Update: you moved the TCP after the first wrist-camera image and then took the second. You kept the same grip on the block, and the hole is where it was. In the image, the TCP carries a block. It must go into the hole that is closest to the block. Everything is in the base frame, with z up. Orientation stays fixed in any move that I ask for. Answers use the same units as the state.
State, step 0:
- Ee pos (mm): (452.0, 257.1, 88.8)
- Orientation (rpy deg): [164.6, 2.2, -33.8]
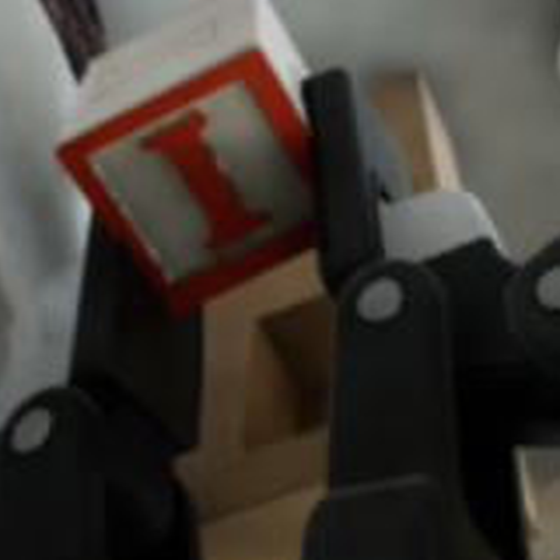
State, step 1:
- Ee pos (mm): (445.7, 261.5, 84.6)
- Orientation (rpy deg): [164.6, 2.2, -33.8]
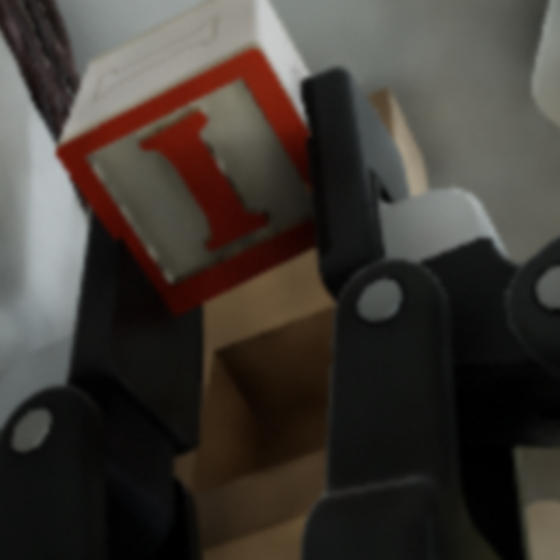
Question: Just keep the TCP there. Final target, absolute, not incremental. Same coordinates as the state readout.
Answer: (445.7, 261.5, 84.6)
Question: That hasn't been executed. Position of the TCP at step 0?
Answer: (452.0, 257.1, 88.8)
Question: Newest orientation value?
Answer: [164.6, 2.2, -33.8]
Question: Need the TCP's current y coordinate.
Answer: 261.5
